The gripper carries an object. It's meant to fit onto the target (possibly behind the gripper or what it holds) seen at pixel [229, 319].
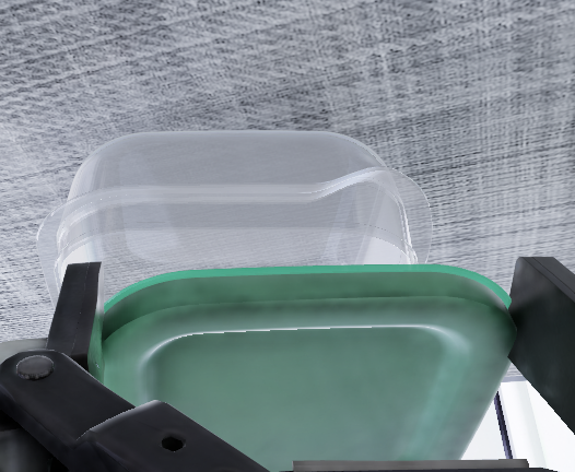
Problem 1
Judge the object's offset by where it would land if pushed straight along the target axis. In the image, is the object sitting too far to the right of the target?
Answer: Yes
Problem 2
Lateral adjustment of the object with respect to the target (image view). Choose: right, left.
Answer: Left
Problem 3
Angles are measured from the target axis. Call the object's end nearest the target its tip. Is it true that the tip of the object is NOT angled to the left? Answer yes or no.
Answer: no
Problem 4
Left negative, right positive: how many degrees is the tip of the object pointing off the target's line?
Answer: -3°
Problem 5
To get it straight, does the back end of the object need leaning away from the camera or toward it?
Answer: Away from the camera
